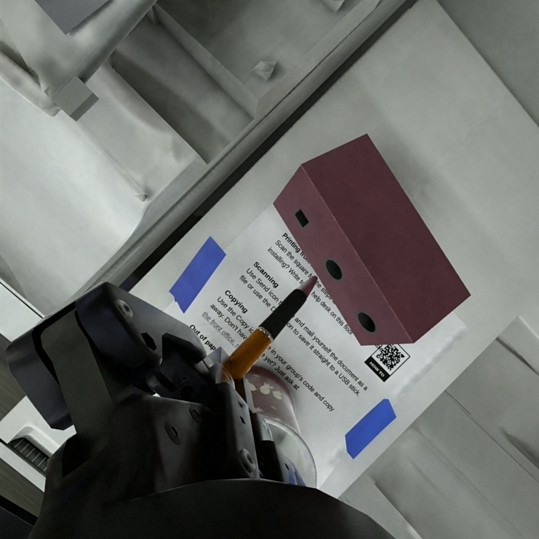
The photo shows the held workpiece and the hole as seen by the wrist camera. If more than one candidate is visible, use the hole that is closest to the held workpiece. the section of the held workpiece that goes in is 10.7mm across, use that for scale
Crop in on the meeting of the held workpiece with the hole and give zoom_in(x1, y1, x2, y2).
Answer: zoom_in(250, 230, 370, 350)
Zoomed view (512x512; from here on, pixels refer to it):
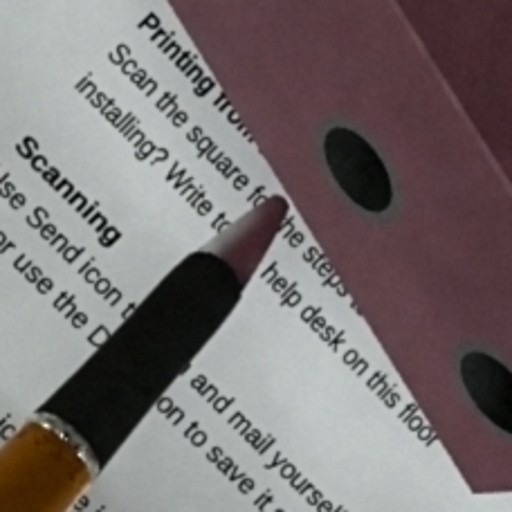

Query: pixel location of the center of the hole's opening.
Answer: (357, 169)

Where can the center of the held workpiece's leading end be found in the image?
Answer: (280, 203)

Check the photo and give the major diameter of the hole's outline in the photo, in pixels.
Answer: 98 px

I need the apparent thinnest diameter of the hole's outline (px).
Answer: 49 px

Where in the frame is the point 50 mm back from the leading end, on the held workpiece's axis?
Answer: (82, 423)

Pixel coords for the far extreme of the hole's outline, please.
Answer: (337, 182)

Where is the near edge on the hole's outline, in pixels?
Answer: (379, 156)

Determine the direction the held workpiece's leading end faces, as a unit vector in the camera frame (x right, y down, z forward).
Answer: [0.60, -0.57, 0.57]

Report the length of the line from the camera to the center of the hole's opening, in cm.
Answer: 23.2 cm

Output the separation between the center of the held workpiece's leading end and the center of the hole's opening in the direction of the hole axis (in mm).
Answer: 14.5 mm

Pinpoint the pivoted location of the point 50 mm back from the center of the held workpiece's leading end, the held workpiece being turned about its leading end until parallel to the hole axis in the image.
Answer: (8, 375)

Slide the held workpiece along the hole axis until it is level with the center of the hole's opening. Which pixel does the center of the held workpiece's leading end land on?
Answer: (351, 158)

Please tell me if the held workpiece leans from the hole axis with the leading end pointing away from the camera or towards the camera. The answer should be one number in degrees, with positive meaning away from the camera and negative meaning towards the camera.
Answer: 13

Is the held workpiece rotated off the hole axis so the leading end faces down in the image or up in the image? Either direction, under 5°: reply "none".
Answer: up

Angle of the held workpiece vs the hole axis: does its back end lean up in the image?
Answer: no
